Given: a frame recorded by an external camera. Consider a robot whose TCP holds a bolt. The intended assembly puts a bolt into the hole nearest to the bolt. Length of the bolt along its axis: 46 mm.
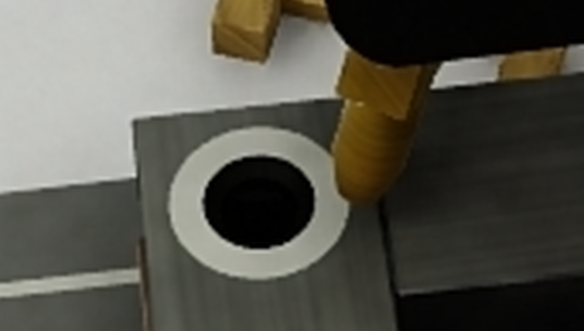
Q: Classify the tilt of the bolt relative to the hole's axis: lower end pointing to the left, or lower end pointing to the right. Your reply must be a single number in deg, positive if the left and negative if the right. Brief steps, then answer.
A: Lower end at x=357, y=191
10 mm back along its center line: x=386, y=100
If it were straight, that would be at x=359, y=119
The difference has a component of 27.0 px to the right
At about 12.92 px/mm, that's 27.0 / 12.92 = 2.1 mm
Its tail end leans asin(2.1 / 10) = 12° that way, so its lower end points to the left
Answer: 12
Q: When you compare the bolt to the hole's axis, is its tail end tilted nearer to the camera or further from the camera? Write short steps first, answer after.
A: Lower end at x=357, y=191
10 mm back along its center line: x=386, y=100
If it were straight, that would be at x=359, y=119
The difference has a component of 22.5 px further from the camera
At about 10.53 px/mm, that's 22.5 / 10.53 = 2.1 mm
Its tail end leans asin(2.1 / 10) = 12° that way, so its lower end points nearer to the camera
Answer: Further
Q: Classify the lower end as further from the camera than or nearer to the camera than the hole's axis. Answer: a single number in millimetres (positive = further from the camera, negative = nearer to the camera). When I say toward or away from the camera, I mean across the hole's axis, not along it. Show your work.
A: Lower end at x=357, y=191, hole at x=259, y=201
Gap along the axis ≈ 3.4 mm
Pushed straight in, it lands at x=357, y=213
Its miss has a component of 13.0 px nearer to the camera
Scale that way ≈ 10.11 px/mm
Offset = 13.0 / 10.11 = 1.3 mm
Answer: -1.3
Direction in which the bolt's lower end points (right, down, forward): [-0.13, 0.63, 0.76]
